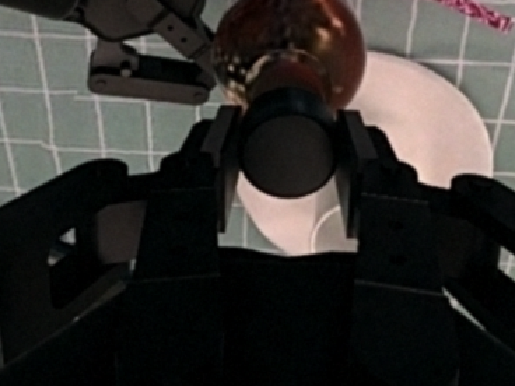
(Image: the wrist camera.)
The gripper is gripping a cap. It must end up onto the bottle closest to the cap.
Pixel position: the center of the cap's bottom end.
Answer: (288, 130)
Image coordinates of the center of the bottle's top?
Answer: (287, 111)
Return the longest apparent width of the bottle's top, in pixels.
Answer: 77 px
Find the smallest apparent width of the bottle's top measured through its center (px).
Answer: 68 px
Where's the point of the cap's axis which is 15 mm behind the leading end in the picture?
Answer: (288, 154)
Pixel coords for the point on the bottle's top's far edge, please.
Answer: (286, 144)
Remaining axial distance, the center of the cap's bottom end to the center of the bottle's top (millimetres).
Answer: 3 mm
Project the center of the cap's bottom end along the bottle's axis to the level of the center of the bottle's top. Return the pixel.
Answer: (288, 124)
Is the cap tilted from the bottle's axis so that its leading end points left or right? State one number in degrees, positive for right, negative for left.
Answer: 0
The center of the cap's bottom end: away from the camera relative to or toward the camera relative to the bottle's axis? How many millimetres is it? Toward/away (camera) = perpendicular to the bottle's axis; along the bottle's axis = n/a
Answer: away, 5 mm
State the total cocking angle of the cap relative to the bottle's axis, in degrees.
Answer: 4°
